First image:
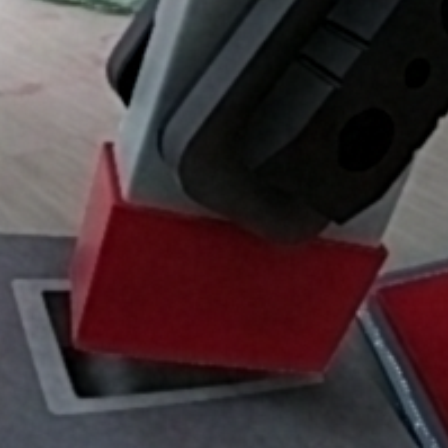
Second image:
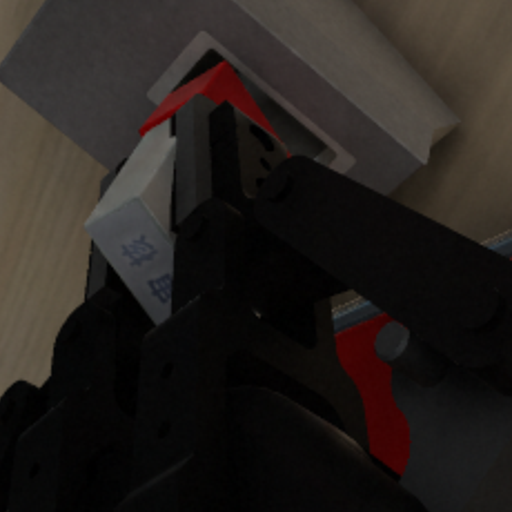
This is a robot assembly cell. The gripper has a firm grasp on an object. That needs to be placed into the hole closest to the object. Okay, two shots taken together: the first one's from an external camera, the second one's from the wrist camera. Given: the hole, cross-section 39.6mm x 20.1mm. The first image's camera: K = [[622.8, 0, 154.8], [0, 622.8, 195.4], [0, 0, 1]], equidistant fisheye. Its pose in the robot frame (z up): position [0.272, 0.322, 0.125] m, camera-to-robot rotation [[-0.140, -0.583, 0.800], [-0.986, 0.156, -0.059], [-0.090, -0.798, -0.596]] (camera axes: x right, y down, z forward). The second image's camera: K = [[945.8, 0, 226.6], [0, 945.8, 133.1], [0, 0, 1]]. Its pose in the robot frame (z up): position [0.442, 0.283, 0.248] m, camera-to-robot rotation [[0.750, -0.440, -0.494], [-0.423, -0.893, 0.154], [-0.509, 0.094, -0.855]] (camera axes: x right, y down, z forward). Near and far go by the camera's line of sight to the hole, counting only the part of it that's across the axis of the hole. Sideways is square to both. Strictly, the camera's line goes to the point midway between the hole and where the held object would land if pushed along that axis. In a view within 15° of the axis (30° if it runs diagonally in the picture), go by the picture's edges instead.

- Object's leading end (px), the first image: (196, 323)
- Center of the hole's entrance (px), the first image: (177, 336)
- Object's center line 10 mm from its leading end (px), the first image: (218, 269)
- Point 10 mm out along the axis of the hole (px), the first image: (203, 291)
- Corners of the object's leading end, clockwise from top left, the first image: (69, 269), (289, 301), (325, 374), (73, 350)
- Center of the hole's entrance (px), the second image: (249, 127)
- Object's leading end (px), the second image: (240, 143)
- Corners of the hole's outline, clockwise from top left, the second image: (210, 46), (339, 155), (286, 203), (162, 100)
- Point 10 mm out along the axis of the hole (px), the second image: (238, 148)
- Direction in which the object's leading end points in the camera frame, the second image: [0.22, -0.37, 0.90]
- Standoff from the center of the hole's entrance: 5 mm
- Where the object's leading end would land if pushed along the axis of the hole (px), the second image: (245, 133)
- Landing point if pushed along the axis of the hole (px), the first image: (183, 345)

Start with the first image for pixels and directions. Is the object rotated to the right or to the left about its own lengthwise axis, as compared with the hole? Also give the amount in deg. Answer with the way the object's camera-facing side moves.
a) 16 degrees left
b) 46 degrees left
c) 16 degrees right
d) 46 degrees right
a

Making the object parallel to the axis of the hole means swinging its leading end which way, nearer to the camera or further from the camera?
Further

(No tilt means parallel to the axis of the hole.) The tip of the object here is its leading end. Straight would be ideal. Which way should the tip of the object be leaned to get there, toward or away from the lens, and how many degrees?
Away from the lens, 4°

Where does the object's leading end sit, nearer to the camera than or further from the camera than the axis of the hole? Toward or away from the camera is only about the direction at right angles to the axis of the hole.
Nearer

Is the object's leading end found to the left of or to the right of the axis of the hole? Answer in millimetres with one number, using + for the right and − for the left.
2

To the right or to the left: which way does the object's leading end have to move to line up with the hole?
Left

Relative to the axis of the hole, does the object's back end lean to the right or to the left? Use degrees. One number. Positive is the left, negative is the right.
7

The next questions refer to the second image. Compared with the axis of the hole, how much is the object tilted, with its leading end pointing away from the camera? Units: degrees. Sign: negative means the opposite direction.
8

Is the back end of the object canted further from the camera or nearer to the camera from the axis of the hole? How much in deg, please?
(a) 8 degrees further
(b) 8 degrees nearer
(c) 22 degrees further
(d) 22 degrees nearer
b
